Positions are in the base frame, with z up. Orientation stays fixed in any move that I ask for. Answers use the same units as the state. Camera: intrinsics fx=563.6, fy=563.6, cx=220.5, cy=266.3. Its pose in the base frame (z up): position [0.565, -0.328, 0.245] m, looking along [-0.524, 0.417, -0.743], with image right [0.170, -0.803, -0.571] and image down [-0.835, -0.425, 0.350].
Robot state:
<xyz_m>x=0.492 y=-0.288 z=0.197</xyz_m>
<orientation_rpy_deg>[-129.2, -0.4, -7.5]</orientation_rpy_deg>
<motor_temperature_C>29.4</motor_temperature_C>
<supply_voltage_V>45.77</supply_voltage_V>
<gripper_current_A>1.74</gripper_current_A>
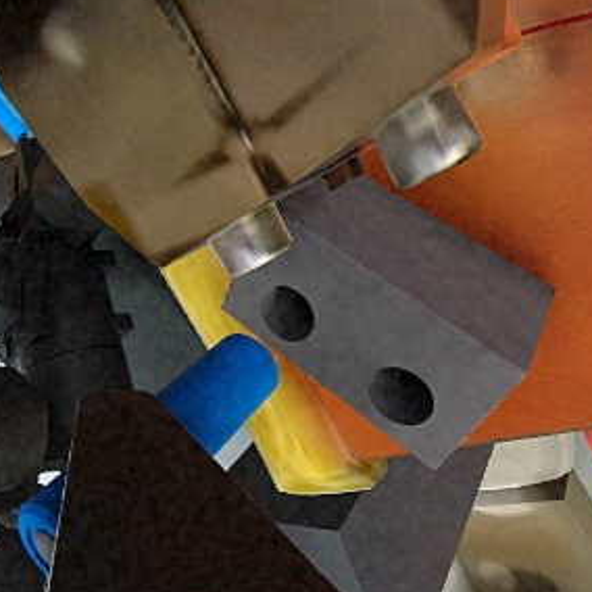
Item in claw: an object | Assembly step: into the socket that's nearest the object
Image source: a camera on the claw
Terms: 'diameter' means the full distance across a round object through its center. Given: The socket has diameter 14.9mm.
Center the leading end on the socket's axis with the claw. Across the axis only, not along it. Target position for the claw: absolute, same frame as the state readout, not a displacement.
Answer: x=0.486 y=-0.282 z=0.197
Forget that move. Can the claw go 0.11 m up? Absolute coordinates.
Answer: x=0.492 y=-0.288 z=0.307
